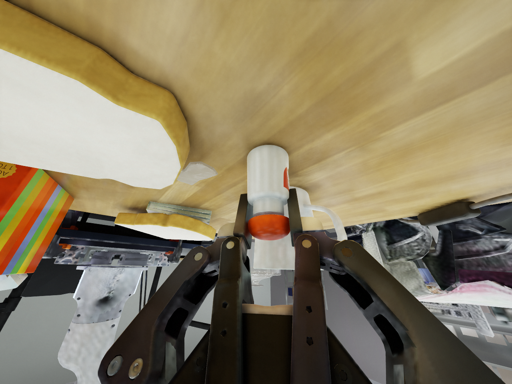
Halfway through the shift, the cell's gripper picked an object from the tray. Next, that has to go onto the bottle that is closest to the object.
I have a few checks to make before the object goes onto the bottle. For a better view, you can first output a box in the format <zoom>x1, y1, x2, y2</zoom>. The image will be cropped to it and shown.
<zoom>220, 180, 320, 280</zoom>
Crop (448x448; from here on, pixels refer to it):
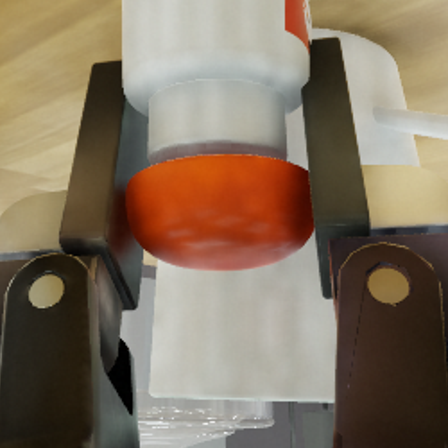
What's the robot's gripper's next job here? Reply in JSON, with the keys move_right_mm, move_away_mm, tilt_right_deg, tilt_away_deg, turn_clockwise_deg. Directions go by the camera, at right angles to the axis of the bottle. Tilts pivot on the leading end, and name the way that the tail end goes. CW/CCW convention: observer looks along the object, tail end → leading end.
{"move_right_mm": -0.4, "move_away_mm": -1.8, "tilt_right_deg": -1, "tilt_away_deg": 3, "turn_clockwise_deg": 0}
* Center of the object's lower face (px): (220, 185)
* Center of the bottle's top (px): (217, 163)
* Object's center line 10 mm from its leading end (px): (223, 249)
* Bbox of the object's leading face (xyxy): [126, 152, 316, 212]
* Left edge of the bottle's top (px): (147, 163)
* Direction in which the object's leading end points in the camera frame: [0.00, -0.88, 0.48]
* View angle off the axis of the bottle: 73°
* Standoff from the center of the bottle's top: 3.1 mm
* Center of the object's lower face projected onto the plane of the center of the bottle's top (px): (220, 166)
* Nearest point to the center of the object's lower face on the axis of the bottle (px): (217, 182)
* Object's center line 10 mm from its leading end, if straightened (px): (221, 250)
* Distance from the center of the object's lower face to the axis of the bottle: 1.9 mm
